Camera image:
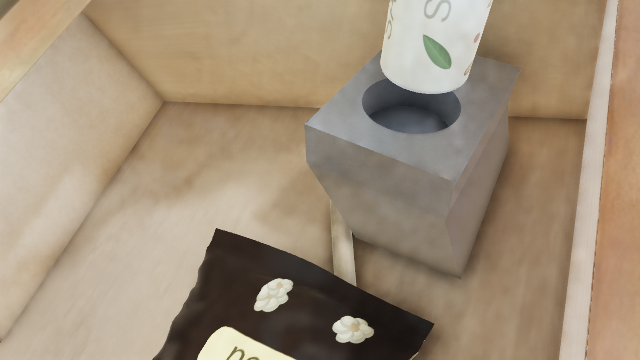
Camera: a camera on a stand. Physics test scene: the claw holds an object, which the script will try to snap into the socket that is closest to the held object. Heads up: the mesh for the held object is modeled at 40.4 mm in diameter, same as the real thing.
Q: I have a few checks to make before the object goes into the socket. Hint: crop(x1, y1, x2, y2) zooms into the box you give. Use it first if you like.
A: crop(310, 0, 530, 220)
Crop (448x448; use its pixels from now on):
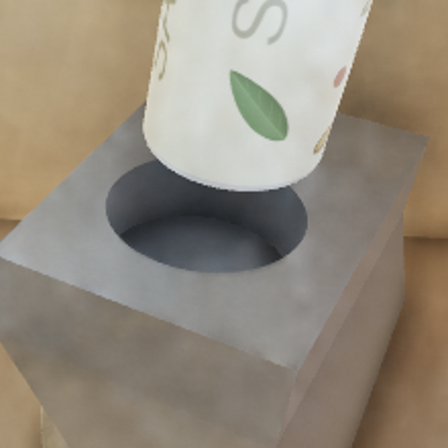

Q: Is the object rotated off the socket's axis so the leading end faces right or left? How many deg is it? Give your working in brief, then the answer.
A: Leading end at [230, 143]
30 mm back along its center line: [260, 15]
If it were straight, that would be at [252, 13]
The difference has a component of 8.0 px right
At about 5.01 px/mm, that's 8.0 / 5.01 = 1.6 mm
Its back end leans asin(1.6 / 30) = 3° that way, so its leading end points left
So: 3° left

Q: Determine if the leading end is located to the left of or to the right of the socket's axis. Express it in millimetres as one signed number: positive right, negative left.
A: 3.0

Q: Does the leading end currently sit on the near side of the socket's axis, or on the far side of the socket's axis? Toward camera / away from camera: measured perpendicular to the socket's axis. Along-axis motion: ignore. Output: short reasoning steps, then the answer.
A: Leading end at [230, 143], socket at [205, 209]
Gap along the axis ≈ 9.6 mm
Pushed straight in, it lands at [223, 179]
Its miss has a component of 32.3 px to the far side
Scale that way ≈ 2.46 px/mm
Offset = 32.3 / 2.46 = 13.1 mm
So: far side

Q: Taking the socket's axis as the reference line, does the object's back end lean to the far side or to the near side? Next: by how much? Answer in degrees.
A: 0°

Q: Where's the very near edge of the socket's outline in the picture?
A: [194, 271]

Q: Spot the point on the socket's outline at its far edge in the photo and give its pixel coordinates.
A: [214, 156]

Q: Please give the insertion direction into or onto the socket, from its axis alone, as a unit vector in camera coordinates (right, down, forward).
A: [0.02, 0.70, 0.72]

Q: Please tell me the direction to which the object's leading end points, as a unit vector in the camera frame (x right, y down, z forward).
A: [-0.03, 0.68, 0.73]
